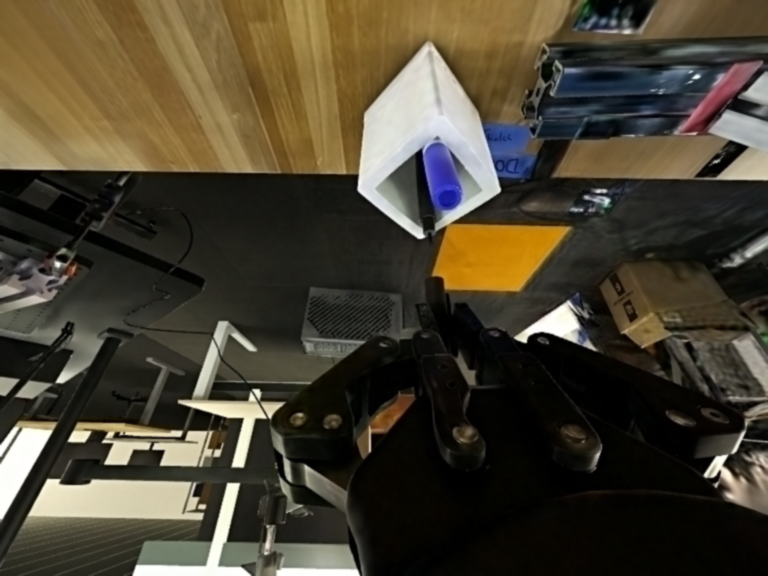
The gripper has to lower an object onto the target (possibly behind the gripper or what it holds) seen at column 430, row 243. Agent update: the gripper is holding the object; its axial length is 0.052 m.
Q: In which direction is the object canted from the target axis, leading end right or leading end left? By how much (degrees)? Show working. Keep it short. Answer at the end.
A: Leading end at [433, 280]
30 mm back along its center line: [438, 325]
If it were straight, that would be at [437, 322]
The difference has a component of 0.3 px right
At about 1.71 px/mm, that's 0.3 / 1.71 = 0.2 mm
Its rear end leans asin(0.2 / 30) = 0° that way
Final answer: 0°
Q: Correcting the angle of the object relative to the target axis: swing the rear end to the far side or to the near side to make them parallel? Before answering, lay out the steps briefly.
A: If it were straight, the object would be seen about 57° from end-on
It's seen about 66° from end-on
Its rear end leans 66 - 57 = 9° to the far side, so its leading end points to the near side
Final answer: near side
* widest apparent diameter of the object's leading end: 20 px
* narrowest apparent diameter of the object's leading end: 8 px
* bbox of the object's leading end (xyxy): [424, 276, 443, 284]
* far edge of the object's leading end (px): [434, 283]
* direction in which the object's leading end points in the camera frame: [-0.02, -0.92, 0.39]
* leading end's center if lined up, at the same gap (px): [433, 279]
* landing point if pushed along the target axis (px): [430, 244]
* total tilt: 9°
